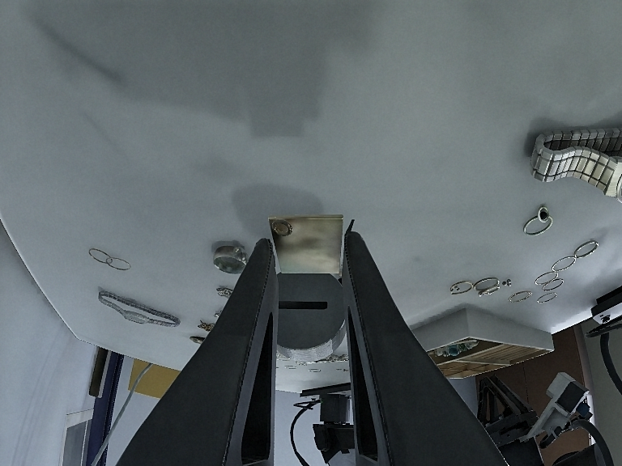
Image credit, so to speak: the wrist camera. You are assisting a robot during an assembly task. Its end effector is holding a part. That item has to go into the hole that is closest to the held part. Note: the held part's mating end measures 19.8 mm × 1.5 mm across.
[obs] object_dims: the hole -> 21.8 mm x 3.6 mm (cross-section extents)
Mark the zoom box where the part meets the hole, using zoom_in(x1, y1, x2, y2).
zoom_in(240, 180, 420, 360)
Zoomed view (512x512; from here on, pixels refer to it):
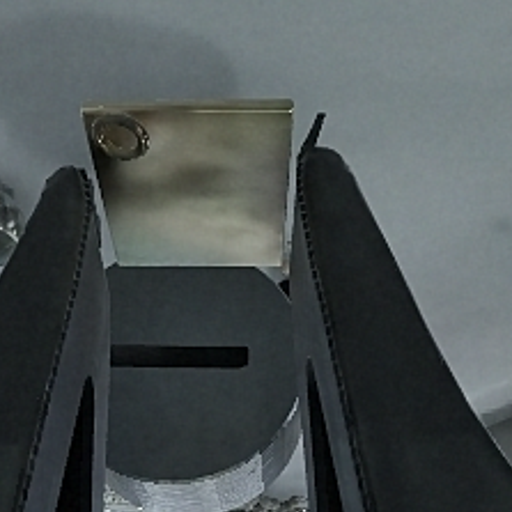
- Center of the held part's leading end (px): [200, 263]
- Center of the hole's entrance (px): [175, 356]
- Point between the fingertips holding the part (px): [195, 192]
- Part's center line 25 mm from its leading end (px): [176, 135]
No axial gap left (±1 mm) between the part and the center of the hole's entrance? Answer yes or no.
No
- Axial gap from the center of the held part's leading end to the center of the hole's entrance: 0.0325 m
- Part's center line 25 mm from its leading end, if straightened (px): [177, 132]
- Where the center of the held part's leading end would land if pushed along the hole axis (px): [218, 368]
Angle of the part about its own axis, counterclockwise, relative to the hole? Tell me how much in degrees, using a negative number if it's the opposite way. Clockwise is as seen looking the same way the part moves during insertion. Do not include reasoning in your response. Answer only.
1
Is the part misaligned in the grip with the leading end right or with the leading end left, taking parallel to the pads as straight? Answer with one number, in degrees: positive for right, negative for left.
3
